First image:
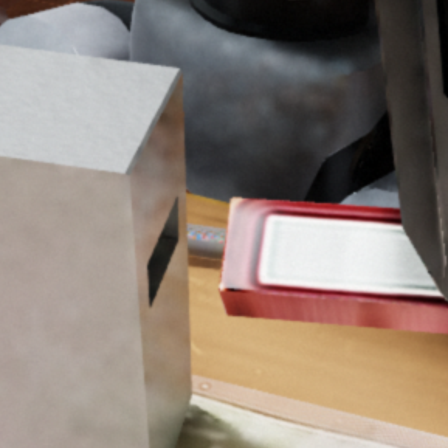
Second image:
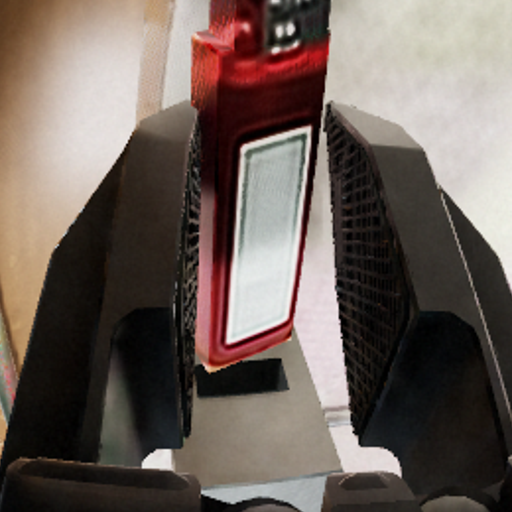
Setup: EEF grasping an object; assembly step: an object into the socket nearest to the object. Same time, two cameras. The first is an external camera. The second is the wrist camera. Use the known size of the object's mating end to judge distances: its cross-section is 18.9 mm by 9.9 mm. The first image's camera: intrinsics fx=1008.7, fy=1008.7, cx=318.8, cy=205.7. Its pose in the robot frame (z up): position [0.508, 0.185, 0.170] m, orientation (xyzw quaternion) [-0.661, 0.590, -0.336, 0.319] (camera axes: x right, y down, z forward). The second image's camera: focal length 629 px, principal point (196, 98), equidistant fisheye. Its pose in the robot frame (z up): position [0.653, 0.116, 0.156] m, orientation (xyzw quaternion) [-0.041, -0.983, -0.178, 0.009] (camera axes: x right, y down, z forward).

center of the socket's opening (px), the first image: (164, 251)
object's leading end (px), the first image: (224, 255)
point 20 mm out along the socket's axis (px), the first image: (274, 267)
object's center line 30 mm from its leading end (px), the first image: (393, 266)
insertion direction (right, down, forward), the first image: [-0.99, -0.14, 0.08]
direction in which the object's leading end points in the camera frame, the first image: [-0.99, -0.06, 0.14]
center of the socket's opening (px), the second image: (240, 377)
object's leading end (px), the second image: (240, 343)
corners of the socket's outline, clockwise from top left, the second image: (193, 364), (280, 357), (290, 390), (197, 399)
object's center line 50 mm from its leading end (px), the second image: (252, 130)
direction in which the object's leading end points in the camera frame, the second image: [0.00, 0.90, 0.44]
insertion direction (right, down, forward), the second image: [0.01, 0.94, 0.35]
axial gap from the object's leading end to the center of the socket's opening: 11 mm
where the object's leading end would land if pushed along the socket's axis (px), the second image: (238, 379)
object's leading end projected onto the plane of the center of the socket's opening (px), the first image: (164, 246)
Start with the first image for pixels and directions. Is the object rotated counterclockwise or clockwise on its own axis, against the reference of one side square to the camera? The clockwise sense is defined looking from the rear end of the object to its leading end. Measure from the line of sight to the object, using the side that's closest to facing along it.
clockwise
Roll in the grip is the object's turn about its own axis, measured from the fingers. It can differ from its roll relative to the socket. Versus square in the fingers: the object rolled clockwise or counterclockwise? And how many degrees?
counterclockwise, 27 deg
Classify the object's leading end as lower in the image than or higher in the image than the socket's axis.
higher
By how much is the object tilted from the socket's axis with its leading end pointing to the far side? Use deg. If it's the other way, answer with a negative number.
4
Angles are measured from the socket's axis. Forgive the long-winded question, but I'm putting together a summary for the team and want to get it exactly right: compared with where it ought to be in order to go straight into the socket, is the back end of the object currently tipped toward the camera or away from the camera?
Toward
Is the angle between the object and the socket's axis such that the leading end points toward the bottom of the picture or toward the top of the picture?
down
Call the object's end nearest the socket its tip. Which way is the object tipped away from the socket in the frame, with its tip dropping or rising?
dropping
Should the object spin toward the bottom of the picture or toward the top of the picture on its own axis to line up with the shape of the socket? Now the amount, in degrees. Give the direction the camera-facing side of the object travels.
up, 19 deg
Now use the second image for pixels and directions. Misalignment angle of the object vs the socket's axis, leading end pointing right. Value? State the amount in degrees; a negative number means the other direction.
-1
